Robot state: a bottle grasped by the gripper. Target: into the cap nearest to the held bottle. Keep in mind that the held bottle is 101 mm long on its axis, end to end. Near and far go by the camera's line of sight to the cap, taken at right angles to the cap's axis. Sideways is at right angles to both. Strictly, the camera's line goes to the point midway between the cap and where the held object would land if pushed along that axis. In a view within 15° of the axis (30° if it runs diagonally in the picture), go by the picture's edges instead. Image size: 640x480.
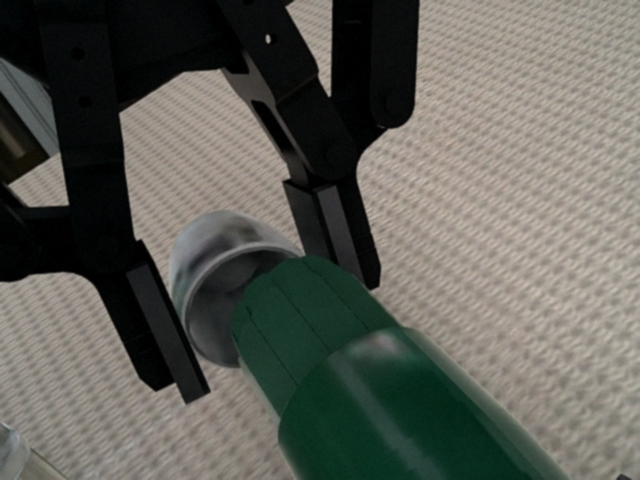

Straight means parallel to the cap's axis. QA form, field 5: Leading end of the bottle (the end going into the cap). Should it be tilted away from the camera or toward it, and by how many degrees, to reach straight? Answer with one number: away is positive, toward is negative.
9°

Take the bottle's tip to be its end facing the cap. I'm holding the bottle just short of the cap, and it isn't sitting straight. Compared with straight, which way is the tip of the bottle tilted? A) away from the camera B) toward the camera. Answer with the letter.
B

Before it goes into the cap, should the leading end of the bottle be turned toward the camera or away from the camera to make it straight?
away

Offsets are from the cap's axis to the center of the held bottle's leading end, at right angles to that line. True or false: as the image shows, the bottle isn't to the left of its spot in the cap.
True

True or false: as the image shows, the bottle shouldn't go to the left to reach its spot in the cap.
False

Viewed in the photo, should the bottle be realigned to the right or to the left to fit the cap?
Left

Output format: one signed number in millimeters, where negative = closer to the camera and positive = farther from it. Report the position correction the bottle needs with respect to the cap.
10
